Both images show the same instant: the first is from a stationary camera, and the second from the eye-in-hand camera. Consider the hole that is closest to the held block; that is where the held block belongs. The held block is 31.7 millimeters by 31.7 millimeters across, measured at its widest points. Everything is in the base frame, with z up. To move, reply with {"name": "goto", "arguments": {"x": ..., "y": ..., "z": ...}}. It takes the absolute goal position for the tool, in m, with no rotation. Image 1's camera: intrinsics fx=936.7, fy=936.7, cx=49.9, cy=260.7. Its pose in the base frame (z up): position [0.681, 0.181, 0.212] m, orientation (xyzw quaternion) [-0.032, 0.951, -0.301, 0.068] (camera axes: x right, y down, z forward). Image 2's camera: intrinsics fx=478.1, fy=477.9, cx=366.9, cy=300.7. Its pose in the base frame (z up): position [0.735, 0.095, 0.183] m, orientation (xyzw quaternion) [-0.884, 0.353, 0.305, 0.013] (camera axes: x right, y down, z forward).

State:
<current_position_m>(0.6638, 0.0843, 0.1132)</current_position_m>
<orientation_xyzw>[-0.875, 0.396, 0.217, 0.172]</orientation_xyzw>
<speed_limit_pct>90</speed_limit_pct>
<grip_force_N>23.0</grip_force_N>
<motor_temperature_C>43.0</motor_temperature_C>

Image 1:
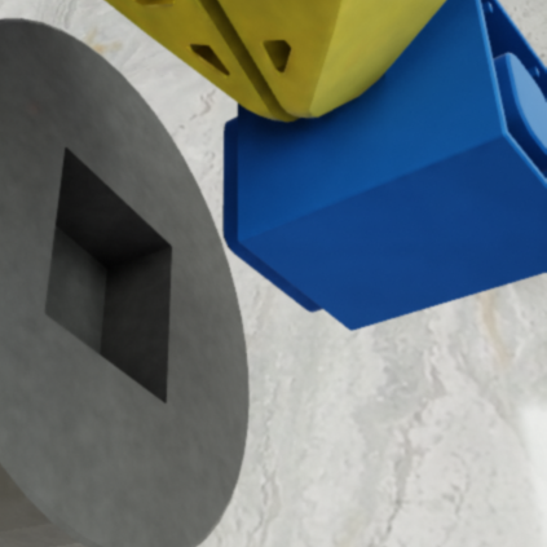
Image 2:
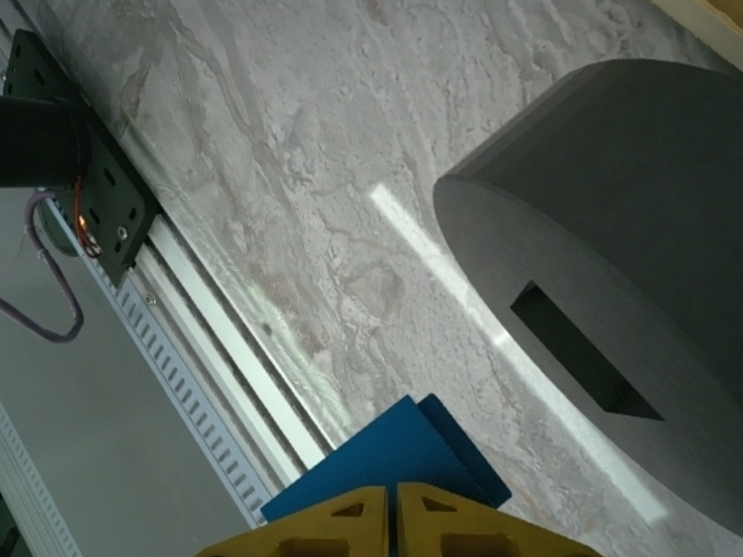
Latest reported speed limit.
90%
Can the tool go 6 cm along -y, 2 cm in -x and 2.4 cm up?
{"name": "goto", "arguments": {"x": 0.6438, "y": 0.0243, "z": 0.1372}}
